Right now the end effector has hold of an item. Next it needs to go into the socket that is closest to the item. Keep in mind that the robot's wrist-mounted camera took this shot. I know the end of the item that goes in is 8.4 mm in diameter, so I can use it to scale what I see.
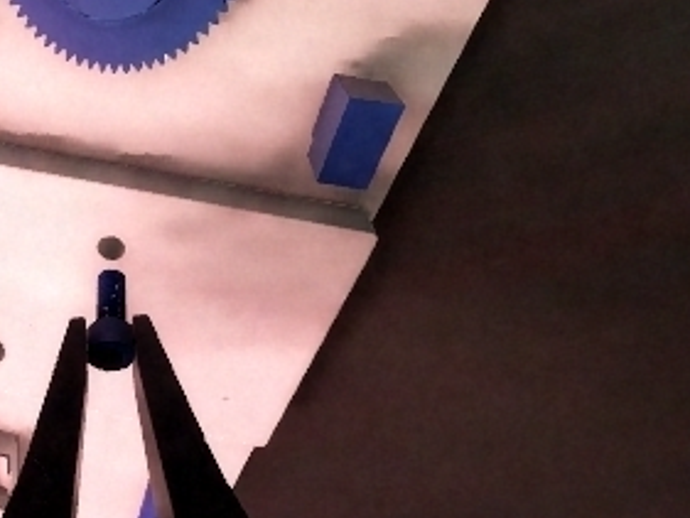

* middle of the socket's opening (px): (111, 248)
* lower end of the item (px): (111, 278)
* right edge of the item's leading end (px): (125, 280)
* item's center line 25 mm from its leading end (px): (110, 345)
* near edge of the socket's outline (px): (114, 237)
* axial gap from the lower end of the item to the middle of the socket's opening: 18.1 mm
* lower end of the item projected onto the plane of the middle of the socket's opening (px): (119, 244)
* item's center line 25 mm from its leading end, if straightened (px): (96, 337)
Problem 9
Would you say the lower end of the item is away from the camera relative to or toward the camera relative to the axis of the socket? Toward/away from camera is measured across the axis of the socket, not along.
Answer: toward
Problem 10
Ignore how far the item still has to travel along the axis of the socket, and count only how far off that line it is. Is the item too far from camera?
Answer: No
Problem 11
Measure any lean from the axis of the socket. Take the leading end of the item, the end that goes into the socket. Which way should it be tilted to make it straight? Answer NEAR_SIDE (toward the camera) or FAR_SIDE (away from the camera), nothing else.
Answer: FAR_SIDE
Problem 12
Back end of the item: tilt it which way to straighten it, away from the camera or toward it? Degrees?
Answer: Toward the camera, 5°
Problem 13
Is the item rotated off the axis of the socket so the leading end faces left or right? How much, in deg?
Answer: left, 10 degrees
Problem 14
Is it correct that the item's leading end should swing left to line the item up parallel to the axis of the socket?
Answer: no
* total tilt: 11 degrees
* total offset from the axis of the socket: 3.5 mm
